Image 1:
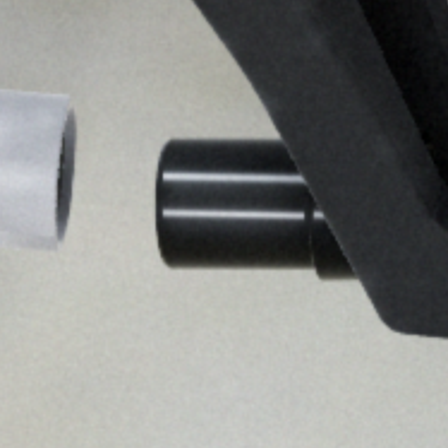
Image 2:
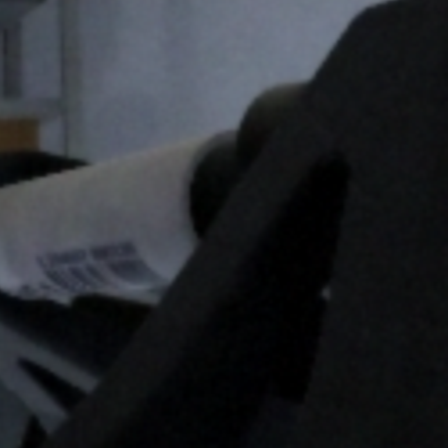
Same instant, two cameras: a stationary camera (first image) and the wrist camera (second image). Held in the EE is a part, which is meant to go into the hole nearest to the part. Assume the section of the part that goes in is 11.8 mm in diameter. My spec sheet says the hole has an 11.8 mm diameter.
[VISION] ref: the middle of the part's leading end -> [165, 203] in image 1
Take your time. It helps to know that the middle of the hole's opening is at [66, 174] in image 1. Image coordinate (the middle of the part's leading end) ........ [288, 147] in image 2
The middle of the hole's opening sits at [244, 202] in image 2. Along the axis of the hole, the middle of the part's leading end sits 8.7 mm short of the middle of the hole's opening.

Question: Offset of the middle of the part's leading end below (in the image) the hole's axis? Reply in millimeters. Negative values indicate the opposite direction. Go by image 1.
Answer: 1.8
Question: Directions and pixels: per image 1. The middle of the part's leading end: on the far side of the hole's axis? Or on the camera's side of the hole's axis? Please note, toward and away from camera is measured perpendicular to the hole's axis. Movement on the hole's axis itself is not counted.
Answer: Far side
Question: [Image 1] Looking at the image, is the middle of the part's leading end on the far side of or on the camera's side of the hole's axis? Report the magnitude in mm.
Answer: Far side, 3.8 mm
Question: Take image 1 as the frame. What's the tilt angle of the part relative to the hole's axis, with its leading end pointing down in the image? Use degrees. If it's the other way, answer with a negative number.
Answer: 5.1
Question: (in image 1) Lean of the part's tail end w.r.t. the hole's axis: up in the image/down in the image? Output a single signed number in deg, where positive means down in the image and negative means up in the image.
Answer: -5.1
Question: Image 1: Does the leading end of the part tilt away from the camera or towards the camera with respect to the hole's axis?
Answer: Away
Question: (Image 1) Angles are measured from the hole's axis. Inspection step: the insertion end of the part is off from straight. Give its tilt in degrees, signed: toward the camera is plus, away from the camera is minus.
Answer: -4.1°
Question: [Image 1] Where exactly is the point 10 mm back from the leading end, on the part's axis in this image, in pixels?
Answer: [275, 203]
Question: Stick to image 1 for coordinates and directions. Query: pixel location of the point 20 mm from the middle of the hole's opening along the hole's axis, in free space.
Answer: [288, 194]
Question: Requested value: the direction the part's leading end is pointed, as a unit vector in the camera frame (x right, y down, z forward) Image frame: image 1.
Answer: [-0.97, 0.00, 0.24]
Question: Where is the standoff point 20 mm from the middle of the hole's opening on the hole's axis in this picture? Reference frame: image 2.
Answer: [363, 181]
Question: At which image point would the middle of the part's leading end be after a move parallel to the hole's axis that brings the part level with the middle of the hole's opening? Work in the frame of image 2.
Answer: [239, 158]
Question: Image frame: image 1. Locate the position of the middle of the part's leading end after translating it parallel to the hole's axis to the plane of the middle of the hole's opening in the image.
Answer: [69, 194]
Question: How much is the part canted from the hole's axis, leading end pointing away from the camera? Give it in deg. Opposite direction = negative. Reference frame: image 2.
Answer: 3.3
